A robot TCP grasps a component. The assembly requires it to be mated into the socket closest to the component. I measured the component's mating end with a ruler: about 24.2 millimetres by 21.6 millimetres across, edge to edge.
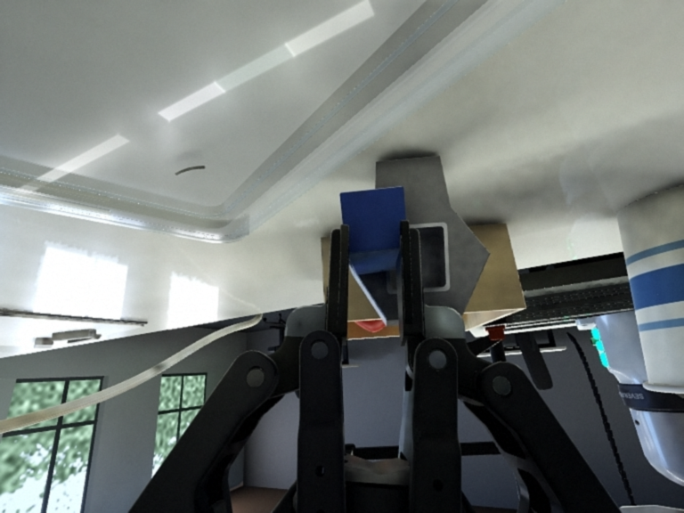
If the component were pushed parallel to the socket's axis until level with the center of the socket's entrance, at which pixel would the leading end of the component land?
(375, 248)
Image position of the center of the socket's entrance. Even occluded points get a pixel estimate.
(417, 257)
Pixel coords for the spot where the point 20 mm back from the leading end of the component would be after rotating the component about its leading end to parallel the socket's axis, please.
(373, 228)
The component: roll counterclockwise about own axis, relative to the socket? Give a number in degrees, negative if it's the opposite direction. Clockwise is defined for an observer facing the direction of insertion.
+5
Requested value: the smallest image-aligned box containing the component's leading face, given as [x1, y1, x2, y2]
[348, 217, 403, 276]
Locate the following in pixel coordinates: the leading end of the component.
(375, 246)
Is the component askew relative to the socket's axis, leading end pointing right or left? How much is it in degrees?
1° left
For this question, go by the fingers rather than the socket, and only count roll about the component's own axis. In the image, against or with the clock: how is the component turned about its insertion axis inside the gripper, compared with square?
against the clock
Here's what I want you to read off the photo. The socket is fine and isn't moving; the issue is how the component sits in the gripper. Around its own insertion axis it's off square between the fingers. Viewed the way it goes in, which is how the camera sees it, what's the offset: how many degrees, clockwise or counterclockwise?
9 degrees counterclockwise
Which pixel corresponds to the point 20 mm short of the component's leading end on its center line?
(374, 228)
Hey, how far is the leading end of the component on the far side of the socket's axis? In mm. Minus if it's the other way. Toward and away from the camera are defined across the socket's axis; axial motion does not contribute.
+2.4
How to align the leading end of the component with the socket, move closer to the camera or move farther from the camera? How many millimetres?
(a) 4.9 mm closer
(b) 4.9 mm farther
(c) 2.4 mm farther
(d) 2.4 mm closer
d
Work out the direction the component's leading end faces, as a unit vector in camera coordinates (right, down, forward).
[0.10, 0.32, 0.94]
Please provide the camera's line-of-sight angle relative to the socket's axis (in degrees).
19
